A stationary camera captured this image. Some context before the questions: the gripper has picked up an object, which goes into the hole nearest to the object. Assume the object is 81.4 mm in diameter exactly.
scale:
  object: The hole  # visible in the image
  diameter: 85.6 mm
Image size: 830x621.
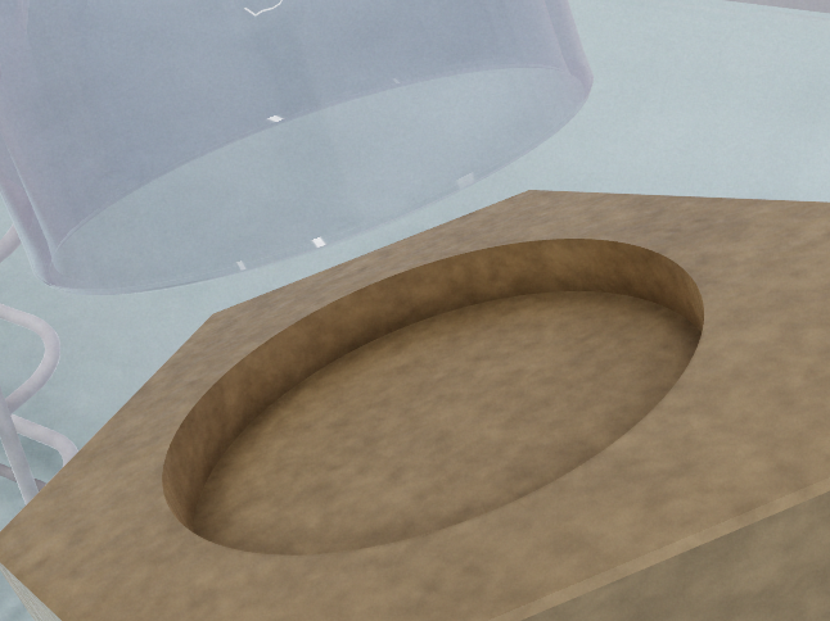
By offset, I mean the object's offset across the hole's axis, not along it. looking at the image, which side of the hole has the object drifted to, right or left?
left
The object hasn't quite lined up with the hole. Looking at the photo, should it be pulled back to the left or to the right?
It should be pulled back to the right.
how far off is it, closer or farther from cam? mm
farther, 4.1 mm
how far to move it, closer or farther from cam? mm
closer, 4.1 mm
